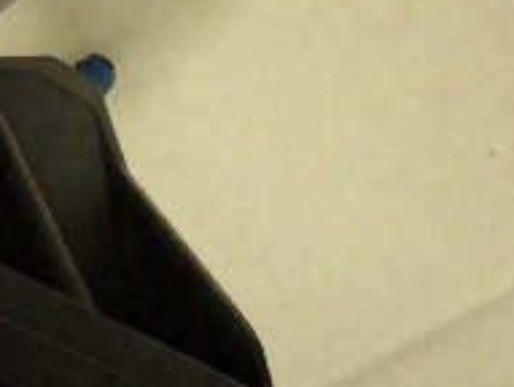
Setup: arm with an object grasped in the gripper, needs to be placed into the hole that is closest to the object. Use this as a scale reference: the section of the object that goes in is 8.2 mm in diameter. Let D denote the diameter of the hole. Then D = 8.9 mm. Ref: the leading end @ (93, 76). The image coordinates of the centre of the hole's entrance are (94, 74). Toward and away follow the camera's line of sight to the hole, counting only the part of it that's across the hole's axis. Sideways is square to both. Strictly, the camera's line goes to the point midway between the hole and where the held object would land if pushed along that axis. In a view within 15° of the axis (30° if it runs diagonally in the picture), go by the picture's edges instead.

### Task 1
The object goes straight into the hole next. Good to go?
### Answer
No. Tilt the object's back end 4° nearer to the camera, pivoting on its leading end. Then guide it straight in.
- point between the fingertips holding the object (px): (43, 99)
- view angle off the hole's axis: 26°
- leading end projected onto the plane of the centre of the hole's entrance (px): (94, 73)
